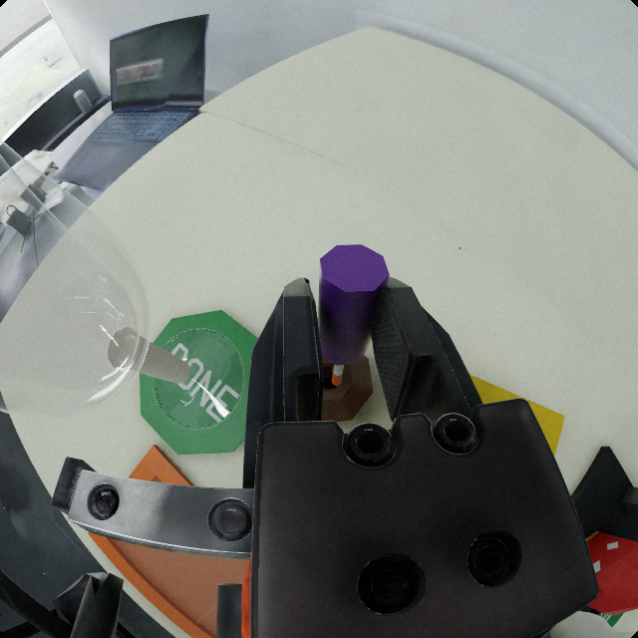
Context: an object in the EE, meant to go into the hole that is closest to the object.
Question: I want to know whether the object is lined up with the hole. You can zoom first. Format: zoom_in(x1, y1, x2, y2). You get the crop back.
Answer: zoom_in(280, 340, 380, 440)
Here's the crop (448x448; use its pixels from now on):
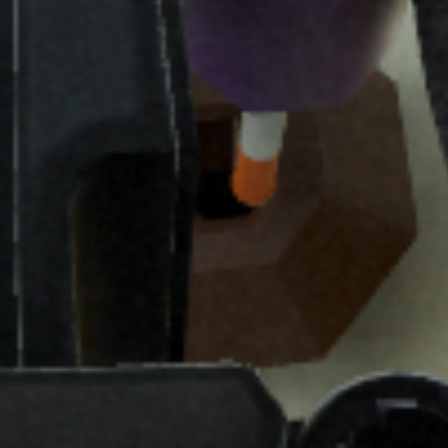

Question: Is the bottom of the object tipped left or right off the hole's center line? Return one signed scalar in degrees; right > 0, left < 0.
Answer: -3

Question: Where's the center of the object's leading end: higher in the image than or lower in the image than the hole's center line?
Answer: lower

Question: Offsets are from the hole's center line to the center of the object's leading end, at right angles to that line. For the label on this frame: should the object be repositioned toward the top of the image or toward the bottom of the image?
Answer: Top

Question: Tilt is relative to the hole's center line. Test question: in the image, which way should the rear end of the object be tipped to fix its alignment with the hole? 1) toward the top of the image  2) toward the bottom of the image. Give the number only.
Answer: 2

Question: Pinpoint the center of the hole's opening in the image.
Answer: [219, 166]

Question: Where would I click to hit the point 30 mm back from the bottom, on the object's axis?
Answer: [275, 51]

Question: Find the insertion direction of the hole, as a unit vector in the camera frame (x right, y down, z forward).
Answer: [0.04, 0.33, 0.94]

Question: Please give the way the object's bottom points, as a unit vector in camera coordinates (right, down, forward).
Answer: [-0.02, 0.58, 0.81]

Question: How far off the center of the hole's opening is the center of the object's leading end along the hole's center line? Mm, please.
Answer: Unclear when looking along the axis: about 0 to 9 mm. A side view would settle it.

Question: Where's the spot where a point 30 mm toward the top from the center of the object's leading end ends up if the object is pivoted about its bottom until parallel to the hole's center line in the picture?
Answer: [256, 144]
